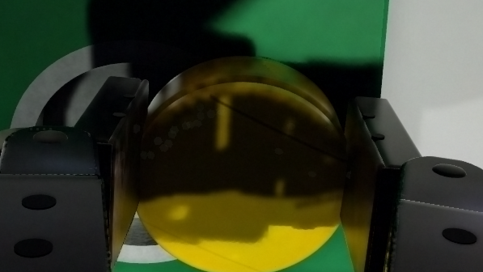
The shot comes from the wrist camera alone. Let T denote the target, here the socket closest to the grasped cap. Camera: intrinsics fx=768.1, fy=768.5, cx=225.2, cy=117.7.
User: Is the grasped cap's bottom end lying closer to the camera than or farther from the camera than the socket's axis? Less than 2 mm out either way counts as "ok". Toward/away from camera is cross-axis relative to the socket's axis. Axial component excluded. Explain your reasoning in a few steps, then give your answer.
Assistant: Leading end at [240, 150], socket at [136, 159]
Gap along the axis ≈ 0.6 mm
Pushed straight in, it lands at [240, 148]
Its miss has a component of 20.2 px closer to the camera
Scale that way ≈ 4.43 px/mm
Offset = 20.2 / 4.43 = 4.6 mm
So: closer
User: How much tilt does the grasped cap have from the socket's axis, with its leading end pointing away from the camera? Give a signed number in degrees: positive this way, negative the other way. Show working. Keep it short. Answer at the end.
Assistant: If it were straight, the grasped cap would be seen about 29° from end-on
It's seen about 30° from end-on
Its rear end leans 30 - 29 = 1° farther from the camera, so its leading end points closer to the camera
So: -1
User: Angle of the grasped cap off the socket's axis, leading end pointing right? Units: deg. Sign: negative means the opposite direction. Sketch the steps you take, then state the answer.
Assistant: Leading end at [240, 150]
10 mm back along its center line: [240, 177]
If it were straight, that would be at [241, 176]
The difference has a component of 0.3 px left
At about 5.41 px/mm, that's 0.3 / 5.41 = 0.1 mm
Its rear end leans asin(0.1 / 10) = 1° that way, so its leading end points right
So: +1
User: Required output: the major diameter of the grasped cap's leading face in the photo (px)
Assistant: 204 px
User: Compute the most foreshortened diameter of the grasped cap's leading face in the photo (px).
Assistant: 177 px
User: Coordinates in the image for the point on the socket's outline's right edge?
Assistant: [241, 168]
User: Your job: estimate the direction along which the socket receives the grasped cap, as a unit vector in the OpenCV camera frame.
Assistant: [0.00, -0.45, 0.90]
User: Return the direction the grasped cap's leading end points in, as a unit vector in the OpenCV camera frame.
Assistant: [0.01, -0.46, 0.89]
